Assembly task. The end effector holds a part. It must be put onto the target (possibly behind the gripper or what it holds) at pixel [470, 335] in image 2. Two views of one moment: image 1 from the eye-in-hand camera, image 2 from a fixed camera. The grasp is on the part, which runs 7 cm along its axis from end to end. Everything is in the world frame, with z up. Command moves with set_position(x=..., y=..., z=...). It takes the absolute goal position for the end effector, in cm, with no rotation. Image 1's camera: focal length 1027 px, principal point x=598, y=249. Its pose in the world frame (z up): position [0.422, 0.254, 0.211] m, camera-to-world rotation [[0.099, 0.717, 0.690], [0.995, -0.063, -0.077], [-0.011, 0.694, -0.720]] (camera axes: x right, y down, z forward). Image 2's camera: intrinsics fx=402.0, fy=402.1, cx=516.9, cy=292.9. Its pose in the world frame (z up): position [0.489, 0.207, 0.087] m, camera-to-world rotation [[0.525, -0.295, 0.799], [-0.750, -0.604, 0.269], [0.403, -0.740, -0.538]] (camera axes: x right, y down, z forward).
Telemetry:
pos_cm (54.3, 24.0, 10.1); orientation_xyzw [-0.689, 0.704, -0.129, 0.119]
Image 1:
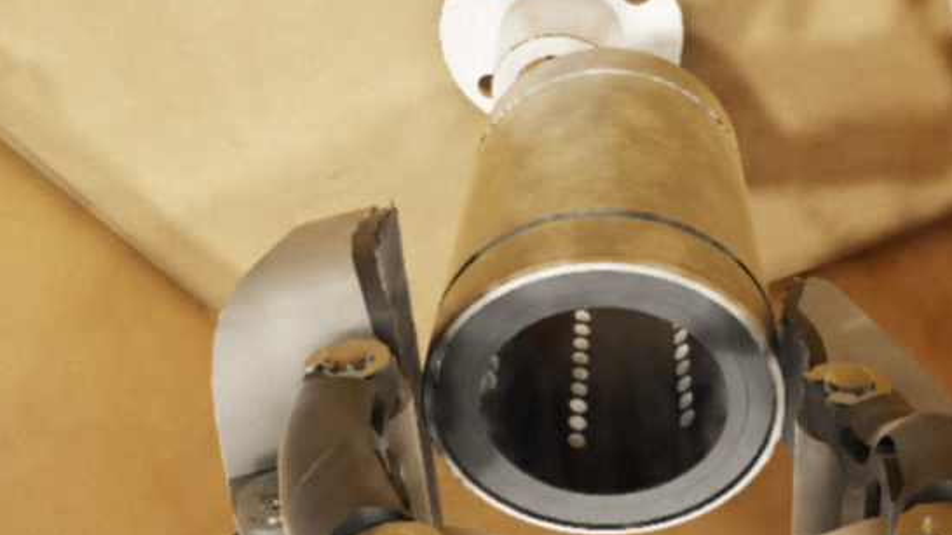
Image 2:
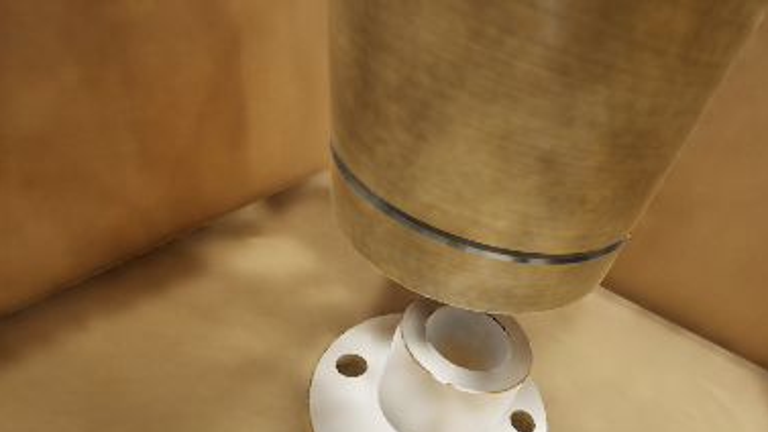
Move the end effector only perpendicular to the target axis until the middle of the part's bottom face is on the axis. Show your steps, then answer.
Now at (54.3, 24.0, 10.1)
Move by (-0.3, -1.0, 0.0)
x: 54.3 - 0.3 = 54.0
y: 24.0 - 1.0 = 23.0
z: 10.1 + 0.0 = 10.1
Answer: set_position(x=54.0, y=23.0, z=10.1)
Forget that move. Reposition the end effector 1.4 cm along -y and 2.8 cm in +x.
set_position(x=57.1, y=22.6, z=10.1)
